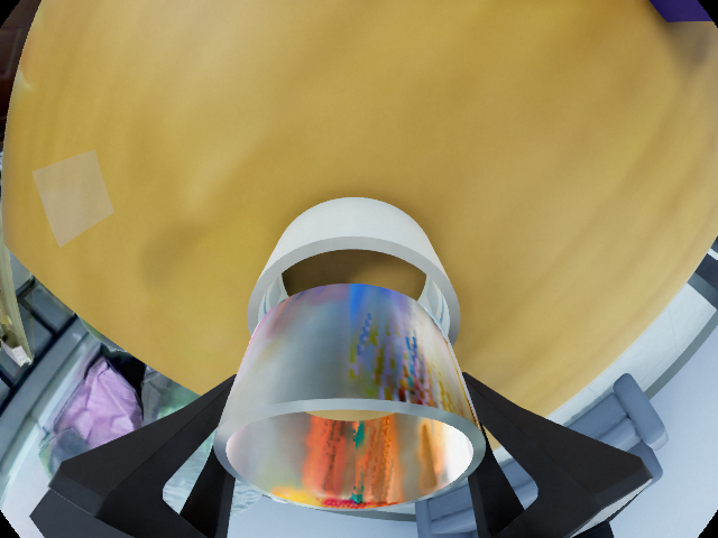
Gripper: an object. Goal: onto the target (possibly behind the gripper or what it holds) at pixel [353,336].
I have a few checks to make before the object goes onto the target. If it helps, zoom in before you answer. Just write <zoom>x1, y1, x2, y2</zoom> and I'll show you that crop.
<zoom>130, 120, 520, 510</zoom>
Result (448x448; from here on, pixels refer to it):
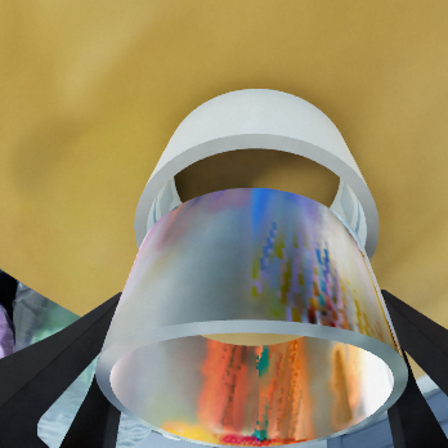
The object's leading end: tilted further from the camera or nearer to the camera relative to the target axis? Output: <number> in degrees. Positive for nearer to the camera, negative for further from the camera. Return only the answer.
-2
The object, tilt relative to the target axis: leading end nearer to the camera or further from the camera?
Further
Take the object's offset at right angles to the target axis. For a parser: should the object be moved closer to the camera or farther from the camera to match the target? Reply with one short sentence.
It should be moved closer to the camera.
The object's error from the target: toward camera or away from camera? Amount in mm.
Away from camera, 15.1 mm.
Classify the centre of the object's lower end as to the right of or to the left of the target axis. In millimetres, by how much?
1.3 mm left
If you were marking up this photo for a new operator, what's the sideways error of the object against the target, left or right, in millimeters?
Left, 1.3 mm
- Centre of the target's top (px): [256, 249]
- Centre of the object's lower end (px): [252, 288]
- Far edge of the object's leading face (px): [251, 350]
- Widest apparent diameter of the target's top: 245 px
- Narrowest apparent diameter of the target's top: 185 px
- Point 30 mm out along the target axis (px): [255, 321]
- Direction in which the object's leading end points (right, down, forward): [-0.02, -0.46, 0.89]
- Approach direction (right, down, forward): [-0.01, -0.49, 0.87]
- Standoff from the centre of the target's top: 4.7 mm
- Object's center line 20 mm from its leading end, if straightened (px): [251, 334]
